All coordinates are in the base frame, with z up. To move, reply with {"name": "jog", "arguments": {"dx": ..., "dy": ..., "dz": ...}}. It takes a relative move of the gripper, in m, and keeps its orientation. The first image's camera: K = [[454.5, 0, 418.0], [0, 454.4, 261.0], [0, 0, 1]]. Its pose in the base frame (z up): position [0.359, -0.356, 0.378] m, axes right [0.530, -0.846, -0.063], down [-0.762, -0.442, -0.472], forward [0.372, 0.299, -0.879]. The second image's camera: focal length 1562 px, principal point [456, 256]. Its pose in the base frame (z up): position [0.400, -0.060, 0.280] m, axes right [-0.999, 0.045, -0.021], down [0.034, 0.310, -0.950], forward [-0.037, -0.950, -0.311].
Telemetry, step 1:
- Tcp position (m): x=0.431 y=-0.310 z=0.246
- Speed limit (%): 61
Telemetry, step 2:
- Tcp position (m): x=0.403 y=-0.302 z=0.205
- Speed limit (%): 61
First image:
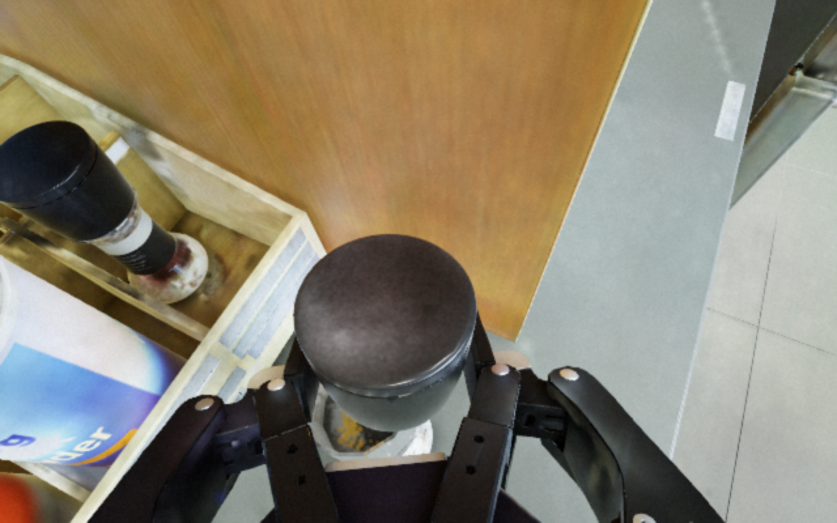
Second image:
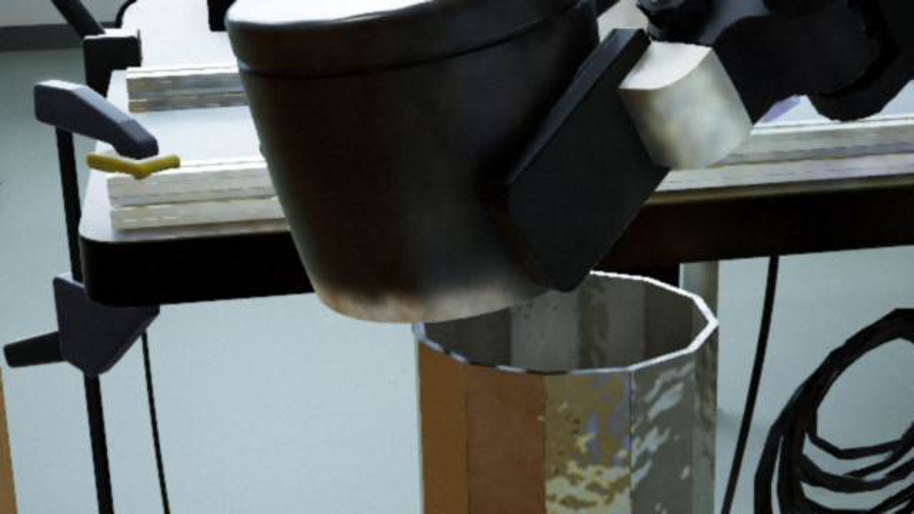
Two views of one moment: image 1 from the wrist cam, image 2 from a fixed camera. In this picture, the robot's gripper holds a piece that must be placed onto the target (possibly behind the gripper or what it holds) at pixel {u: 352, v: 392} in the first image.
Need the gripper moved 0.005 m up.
{"name": "jog", "arguments": {"dx": 0.000, "dy": 0.000, "dz": 0.005}}
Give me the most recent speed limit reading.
61%
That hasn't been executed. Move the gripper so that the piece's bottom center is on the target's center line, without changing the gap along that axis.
{"name": "jog", "arguments": {"dx": -0.016, "dy": 0.011, "dz": 0.000}}
